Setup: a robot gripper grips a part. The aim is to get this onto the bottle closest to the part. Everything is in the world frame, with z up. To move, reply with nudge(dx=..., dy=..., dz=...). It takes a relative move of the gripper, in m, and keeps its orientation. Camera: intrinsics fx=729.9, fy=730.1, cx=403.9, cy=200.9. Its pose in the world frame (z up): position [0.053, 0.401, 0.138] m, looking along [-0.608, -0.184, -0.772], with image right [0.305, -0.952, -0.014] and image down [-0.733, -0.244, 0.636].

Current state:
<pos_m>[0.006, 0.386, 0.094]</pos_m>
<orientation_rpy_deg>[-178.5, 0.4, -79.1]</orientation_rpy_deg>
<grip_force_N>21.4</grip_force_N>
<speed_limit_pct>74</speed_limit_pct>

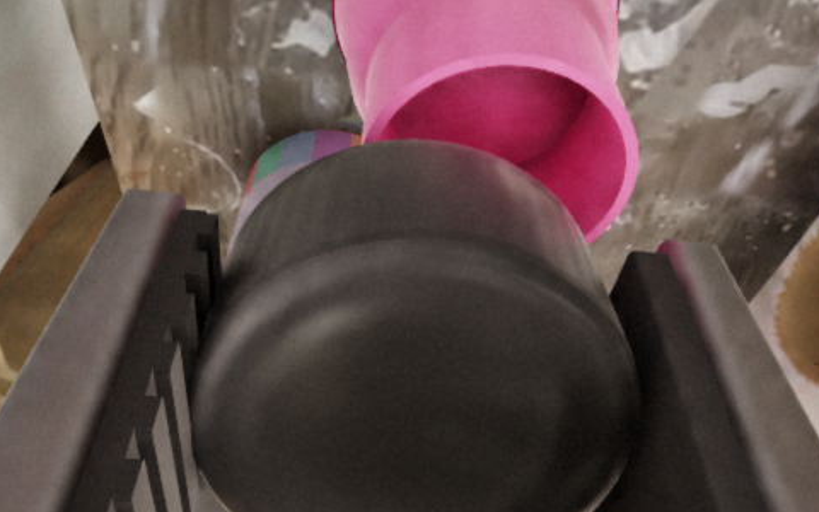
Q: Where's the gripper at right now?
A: [0.006, 0.386, 0.094]

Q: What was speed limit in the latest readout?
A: 74%

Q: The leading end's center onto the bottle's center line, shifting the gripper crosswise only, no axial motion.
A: nudge(dx=0.010, dy=-0.006, dz=0.000)

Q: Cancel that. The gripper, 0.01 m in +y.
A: nudge(dx=0.000, dy=0.010, dz=0.000)
